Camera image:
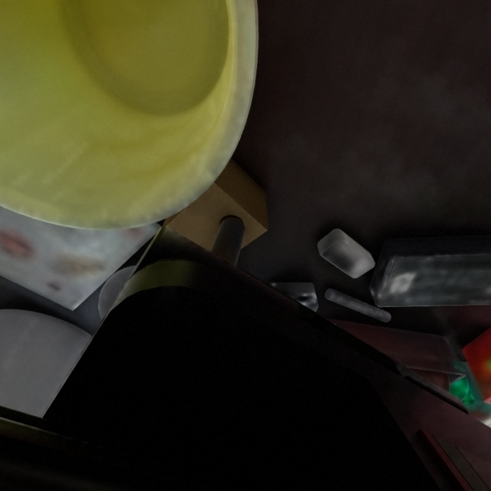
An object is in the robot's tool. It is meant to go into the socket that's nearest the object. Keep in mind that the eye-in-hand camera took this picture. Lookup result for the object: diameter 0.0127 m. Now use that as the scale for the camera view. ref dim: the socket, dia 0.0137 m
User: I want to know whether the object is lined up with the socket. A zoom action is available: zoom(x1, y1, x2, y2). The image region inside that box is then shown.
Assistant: zoom(190, 170, 290, 270)
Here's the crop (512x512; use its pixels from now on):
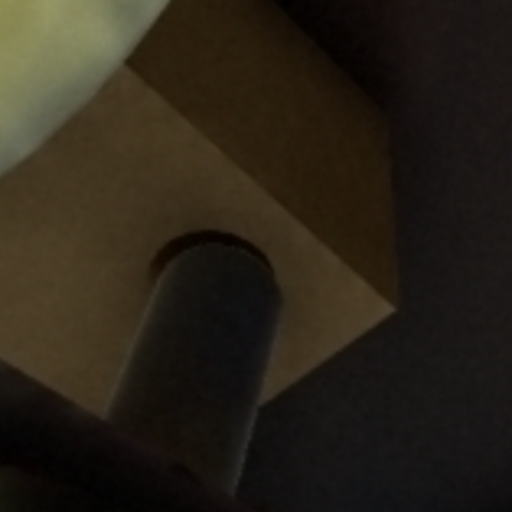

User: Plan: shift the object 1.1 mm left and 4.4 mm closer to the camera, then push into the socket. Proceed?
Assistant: Not yet. That move goes the wrong way. Swing the object's rear end 8 degrees right, pivoting on its leading end. Shift the object 1.1 mm left and 4.4 mm farther from the camera. Then slide it straight in.
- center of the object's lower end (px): [222, 296]
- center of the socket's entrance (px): [211, 285]
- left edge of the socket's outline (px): [146, 278]
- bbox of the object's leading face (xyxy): [159, 241, 285, 348]
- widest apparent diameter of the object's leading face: 130 px
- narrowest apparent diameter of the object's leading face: 104 px
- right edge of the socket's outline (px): [277, 291]
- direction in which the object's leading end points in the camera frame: [0.16, -0.61, 0.77]

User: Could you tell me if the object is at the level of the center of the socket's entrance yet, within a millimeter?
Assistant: no
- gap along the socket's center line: 7.6 mm
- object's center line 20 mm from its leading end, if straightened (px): [209, 432]
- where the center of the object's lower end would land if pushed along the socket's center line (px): [226, 252]
